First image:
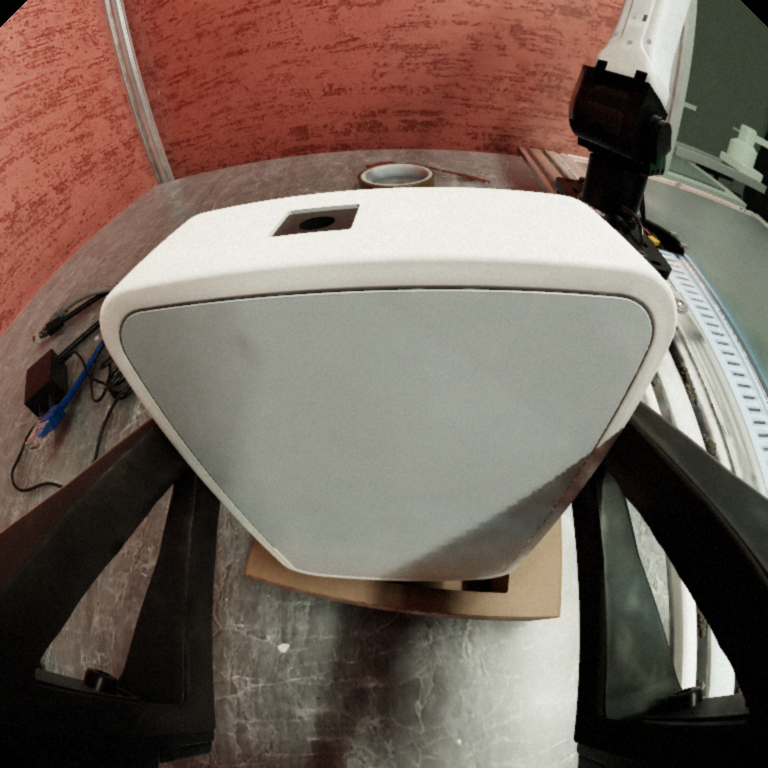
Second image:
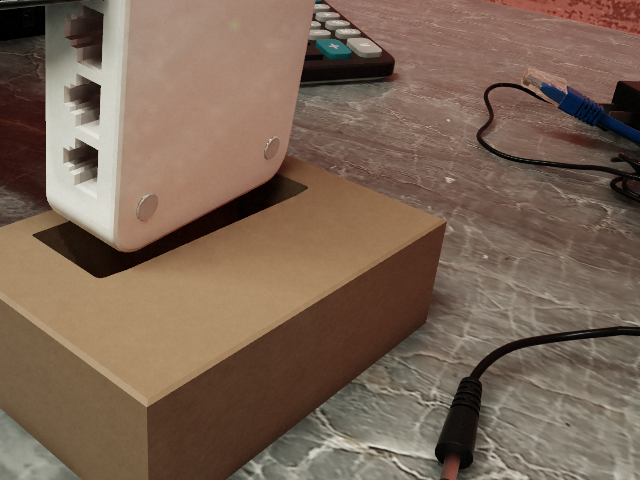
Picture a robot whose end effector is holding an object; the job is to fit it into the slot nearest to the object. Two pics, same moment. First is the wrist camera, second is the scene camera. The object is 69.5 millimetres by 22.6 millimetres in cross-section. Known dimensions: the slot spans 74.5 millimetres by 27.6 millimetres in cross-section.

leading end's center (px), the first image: (399,549)
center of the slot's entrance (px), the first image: (400,543)
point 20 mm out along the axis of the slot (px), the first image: (398,527)
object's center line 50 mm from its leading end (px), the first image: (392,472)
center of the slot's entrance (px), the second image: (185,209)
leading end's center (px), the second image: (177,197)
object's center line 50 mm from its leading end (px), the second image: (197,12)
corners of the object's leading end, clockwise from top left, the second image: (59,219), (217,150), (275,179), (125,258)
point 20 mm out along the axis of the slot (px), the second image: (185,139)
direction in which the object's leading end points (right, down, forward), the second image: [-0.19, 0.83, 0.53]
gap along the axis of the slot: 3 mm
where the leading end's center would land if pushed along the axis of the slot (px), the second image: (177,206)
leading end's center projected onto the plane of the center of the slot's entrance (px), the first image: (399,551)
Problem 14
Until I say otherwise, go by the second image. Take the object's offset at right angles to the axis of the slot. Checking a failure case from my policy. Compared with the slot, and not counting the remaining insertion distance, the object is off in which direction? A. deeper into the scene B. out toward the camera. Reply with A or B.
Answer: A
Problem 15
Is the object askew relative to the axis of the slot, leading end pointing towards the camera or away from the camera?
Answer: away
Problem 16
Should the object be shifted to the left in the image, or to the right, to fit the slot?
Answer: It should be shifted to the right.
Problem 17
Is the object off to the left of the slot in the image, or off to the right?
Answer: It's off to the left.
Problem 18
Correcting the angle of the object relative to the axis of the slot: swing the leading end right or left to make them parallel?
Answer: right
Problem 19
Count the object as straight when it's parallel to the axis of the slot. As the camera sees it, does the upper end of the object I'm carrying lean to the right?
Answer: Yes
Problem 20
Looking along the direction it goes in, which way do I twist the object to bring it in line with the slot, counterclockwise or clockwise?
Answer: Twist it 7° clockwise.
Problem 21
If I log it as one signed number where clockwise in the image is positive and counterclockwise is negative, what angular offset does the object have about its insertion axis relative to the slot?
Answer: -7°
